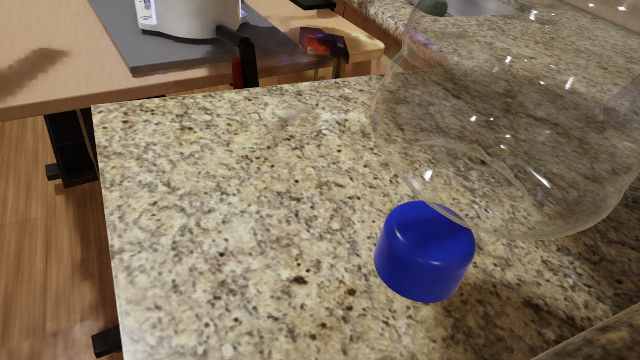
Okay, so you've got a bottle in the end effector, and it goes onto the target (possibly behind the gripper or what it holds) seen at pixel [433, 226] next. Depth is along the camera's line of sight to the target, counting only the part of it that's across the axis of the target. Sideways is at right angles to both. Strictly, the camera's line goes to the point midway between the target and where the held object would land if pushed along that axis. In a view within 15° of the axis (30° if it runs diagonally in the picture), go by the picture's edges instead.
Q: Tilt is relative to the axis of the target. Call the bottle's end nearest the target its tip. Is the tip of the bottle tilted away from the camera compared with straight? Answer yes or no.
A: no
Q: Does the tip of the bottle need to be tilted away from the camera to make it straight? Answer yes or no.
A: yes
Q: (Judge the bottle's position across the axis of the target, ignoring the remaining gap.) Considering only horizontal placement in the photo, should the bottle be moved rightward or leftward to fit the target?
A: It should be moved leftward.
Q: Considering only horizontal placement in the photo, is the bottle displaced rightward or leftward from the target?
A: It's displaced rightward.
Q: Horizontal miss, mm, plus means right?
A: 3 mm
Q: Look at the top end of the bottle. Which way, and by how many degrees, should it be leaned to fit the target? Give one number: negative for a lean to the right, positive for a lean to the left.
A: +6°
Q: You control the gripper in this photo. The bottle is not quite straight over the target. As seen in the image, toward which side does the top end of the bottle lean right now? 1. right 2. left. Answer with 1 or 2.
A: 1
